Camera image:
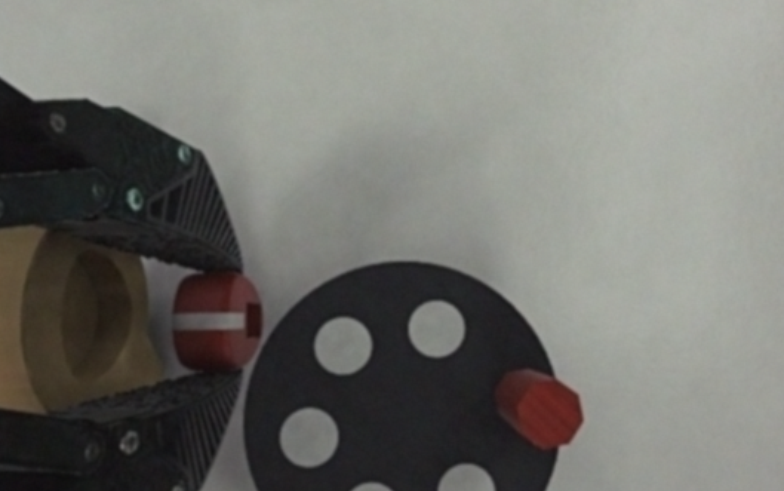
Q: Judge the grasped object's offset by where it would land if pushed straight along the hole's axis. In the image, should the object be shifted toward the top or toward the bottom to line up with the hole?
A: Toward the top
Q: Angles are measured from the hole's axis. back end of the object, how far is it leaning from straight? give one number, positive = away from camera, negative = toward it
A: -6°
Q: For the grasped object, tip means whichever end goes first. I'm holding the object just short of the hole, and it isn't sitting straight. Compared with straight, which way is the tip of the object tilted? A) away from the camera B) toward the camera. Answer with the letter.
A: A
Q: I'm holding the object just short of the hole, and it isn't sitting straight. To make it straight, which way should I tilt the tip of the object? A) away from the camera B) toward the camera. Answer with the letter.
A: B
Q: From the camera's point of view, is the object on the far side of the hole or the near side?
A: The far side
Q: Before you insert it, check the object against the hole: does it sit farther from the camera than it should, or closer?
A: Farther
